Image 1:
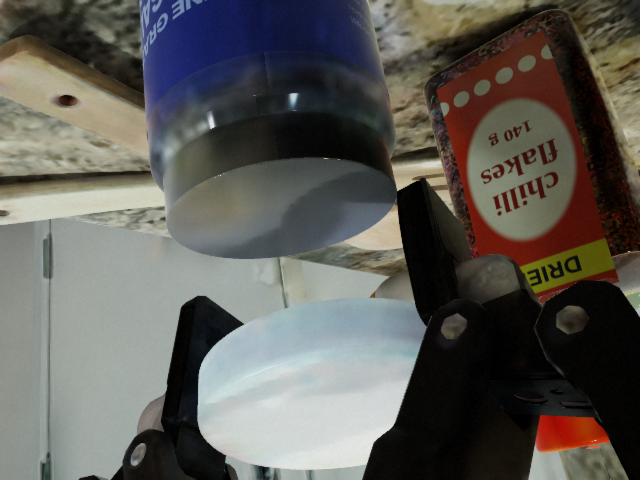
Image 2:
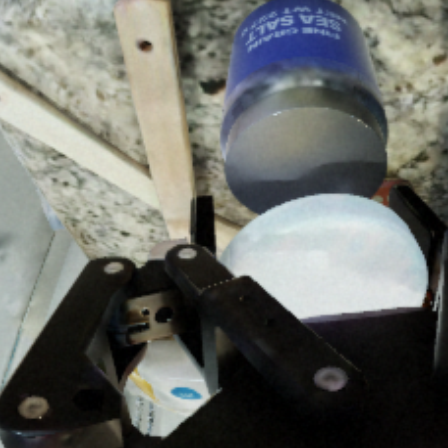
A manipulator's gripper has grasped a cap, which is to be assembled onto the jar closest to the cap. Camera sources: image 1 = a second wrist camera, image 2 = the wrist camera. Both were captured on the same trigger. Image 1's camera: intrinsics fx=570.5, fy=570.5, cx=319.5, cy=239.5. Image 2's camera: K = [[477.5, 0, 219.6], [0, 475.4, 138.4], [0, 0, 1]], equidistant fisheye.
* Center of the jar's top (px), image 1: (284, 218)
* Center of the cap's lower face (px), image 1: (339, 374)
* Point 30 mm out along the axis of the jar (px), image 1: (302, 334)
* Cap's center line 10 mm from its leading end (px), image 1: (343, 414)
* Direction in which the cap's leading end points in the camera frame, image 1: [-0.08, -0.77, 0.64]
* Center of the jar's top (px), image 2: (306, 173)
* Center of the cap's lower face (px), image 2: (317, 284)
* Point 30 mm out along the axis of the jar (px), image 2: (310, 242)
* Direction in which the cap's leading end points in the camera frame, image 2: [-0.03, -0.40, 0.92]
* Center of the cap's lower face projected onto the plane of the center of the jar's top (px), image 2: (311, 191)
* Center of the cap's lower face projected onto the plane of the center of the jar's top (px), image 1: (312, 223)
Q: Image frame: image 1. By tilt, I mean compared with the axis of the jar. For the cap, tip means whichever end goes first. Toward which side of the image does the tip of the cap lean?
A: Right
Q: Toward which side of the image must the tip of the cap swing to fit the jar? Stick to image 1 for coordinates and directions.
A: Left
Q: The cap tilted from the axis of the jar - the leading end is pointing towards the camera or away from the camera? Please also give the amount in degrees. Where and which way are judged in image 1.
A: Away, 19°
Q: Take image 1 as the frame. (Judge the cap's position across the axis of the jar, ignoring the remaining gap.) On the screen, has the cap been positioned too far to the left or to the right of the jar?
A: It has been positioned too far to the right.
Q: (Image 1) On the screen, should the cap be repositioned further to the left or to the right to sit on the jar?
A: It should be repositioned further to the left.
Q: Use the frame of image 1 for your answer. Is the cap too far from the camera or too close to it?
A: Too far from the camera, by 6.2 mm.
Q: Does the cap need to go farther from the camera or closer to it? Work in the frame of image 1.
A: Closer to the camera, by 6.2 mm.
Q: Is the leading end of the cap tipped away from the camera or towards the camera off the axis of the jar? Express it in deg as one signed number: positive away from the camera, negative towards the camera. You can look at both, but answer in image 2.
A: 17
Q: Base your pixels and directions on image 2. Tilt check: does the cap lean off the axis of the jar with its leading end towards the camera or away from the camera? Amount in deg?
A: Away, 17°
